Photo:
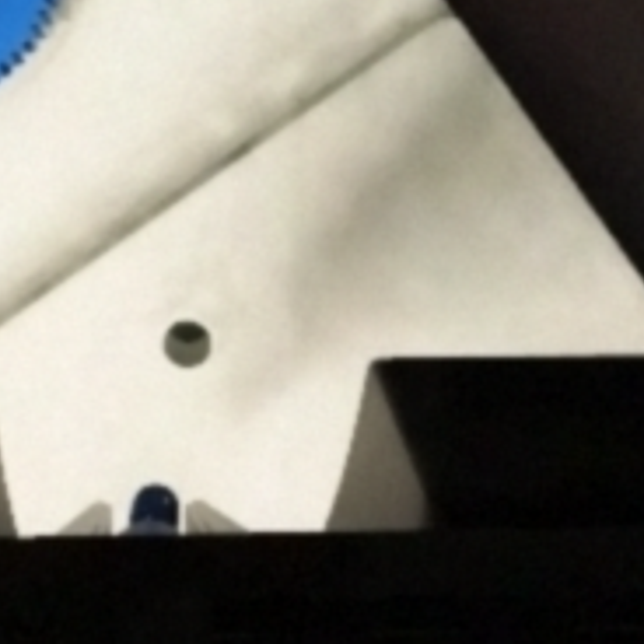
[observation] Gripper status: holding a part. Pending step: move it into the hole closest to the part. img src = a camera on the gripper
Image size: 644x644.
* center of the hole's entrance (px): [187, 344]
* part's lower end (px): [155, 506]
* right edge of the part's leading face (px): [179, 508]
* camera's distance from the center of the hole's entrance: 19.5 cm
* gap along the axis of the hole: 19.7 mm
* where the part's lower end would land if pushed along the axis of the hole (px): [160, 455]
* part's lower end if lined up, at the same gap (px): [186, 382]
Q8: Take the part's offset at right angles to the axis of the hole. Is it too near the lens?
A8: No
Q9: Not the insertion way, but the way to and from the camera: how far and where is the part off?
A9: 21.8 mm too far from the camera
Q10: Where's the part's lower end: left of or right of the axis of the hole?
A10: left
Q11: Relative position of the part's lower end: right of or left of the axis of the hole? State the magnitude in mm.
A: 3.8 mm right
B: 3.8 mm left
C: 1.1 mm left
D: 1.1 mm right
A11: B
